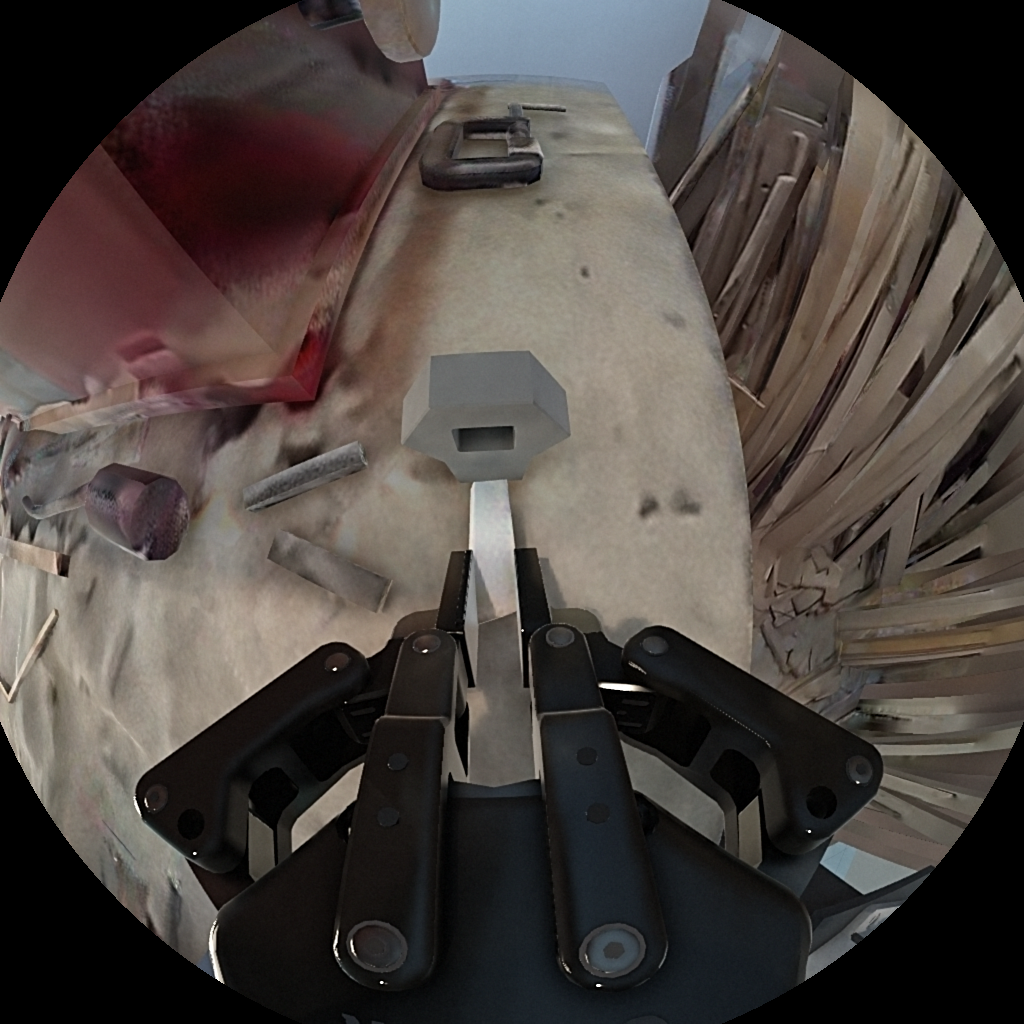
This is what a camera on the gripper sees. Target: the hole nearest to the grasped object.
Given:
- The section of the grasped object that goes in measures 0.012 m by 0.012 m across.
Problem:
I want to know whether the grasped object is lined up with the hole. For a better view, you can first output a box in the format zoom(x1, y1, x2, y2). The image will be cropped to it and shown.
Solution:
zoom(410, 370, 680, 640)
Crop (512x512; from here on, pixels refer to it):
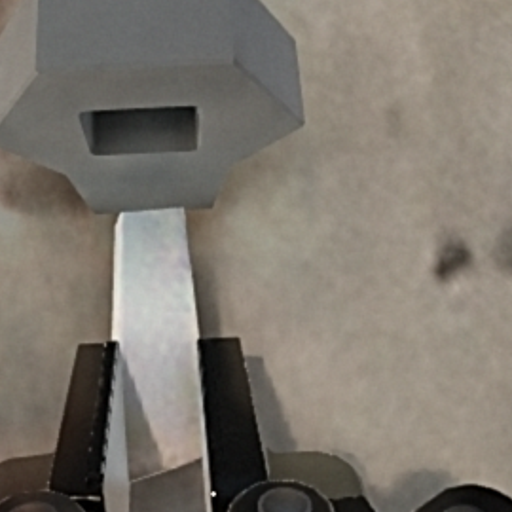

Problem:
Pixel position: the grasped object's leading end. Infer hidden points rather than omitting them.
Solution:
[148, 214]

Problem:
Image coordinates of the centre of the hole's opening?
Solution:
[142, 132]

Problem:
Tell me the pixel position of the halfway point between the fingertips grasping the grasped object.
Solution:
[161, 392]

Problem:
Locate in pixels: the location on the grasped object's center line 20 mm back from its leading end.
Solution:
[154, 330]

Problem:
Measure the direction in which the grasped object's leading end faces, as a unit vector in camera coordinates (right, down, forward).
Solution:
[-0.06, -0.98, 0.17]

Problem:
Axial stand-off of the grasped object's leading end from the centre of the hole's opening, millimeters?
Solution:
6.0 mm

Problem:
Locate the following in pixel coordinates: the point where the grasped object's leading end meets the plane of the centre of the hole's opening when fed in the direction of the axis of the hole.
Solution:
[147, 182]

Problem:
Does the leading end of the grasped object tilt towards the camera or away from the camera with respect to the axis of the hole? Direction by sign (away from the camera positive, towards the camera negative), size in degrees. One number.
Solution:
-2.0

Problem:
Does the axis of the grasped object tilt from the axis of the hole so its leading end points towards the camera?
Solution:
yes

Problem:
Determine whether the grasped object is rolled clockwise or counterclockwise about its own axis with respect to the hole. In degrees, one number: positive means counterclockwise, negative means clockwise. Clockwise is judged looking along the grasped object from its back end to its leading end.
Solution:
-10.5

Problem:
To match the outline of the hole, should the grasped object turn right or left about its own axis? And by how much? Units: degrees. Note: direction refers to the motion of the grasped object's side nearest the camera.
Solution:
10.5° left

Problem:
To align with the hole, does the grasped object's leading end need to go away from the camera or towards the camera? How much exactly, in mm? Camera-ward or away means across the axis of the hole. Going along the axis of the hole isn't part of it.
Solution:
22.5 mm towards

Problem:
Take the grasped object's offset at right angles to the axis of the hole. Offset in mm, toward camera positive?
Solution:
-22.5 mm

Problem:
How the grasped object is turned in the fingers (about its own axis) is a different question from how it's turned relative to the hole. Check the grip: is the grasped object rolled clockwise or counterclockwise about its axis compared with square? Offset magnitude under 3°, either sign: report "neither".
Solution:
clockwise
